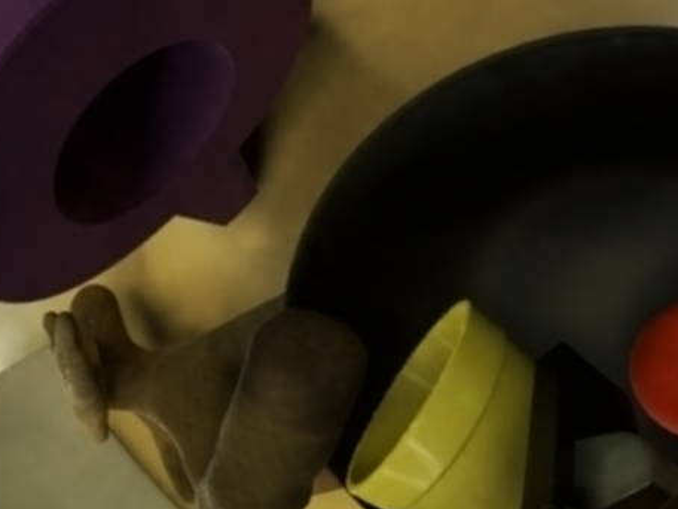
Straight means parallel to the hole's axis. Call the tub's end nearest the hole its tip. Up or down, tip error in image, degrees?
Down 10°
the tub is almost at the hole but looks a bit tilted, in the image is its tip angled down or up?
its tip is angled down.
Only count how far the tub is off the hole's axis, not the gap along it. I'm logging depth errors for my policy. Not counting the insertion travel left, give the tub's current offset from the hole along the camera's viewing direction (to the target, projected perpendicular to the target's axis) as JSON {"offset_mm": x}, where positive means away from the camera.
{"offset_mm": 2.3}
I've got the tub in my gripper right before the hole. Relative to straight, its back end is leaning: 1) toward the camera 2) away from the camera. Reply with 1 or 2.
1
